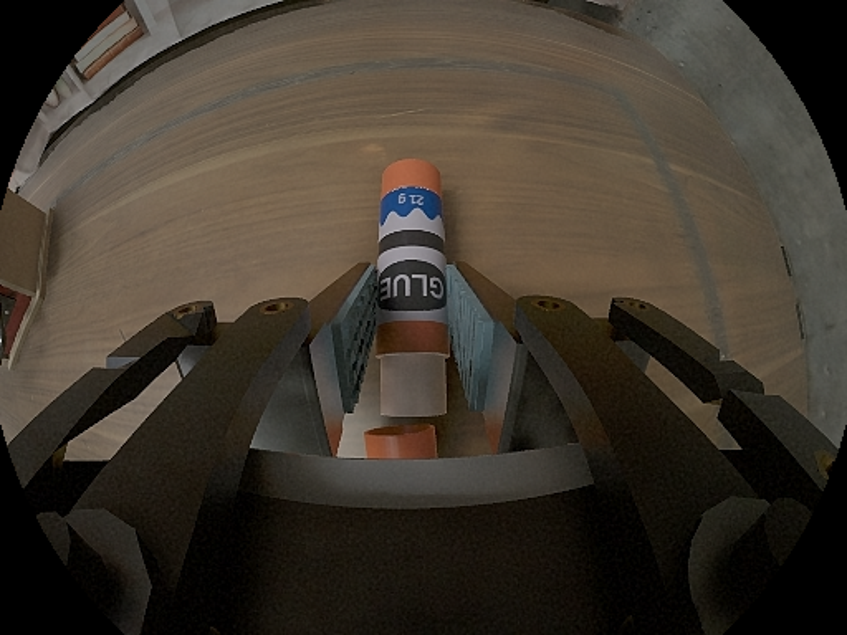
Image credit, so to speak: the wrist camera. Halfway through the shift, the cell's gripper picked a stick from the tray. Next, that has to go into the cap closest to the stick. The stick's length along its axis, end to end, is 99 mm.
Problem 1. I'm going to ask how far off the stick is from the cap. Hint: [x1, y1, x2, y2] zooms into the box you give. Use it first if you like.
[300, 190, 580, 470]
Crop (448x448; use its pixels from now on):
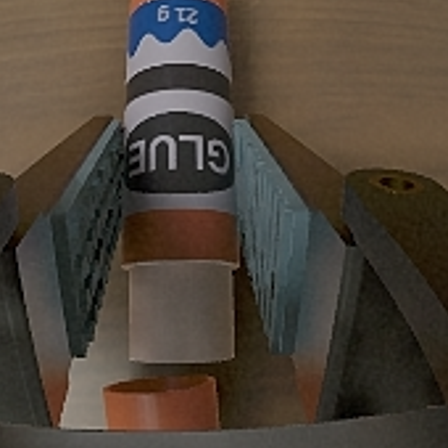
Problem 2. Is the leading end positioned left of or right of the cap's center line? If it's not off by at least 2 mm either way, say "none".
Right
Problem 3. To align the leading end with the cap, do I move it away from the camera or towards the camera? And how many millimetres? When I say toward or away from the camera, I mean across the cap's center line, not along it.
Unclear from this view: probably between 9 mm towards and 9 mm away. A closer look or another angle would help.
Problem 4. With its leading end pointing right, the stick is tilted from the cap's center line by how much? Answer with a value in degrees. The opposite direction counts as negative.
-5
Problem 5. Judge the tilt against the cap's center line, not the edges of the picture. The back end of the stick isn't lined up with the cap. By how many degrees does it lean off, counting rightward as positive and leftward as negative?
+5°
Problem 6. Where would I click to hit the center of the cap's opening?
[158, 383]
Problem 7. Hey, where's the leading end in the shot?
[182, 358]
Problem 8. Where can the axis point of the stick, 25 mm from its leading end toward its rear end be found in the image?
[180, 245]
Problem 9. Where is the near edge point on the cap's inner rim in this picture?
[158, 392]
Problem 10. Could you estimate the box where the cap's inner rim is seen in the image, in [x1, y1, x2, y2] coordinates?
[108, 375, 208, 392]
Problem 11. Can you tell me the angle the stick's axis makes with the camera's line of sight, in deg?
85°
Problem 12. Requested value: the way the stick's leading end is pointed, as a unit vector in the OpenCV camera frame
[0.02, 0.97, -0.23]
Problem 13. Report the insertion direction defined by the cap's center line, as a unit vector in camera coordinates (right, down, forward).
[0.10, 0.97, -0.22]
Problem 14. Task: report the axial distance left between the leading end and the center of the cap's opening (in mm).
6 mm
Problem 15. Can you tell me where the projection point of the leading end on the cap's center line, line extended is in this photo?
[156, 358]
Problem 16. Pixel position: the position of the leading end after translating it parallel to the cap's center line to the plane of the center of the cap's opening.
[184, 385]
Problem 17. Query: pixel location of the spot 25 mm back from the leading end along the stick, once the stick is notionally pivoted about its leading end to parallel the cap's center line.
[171, 246]
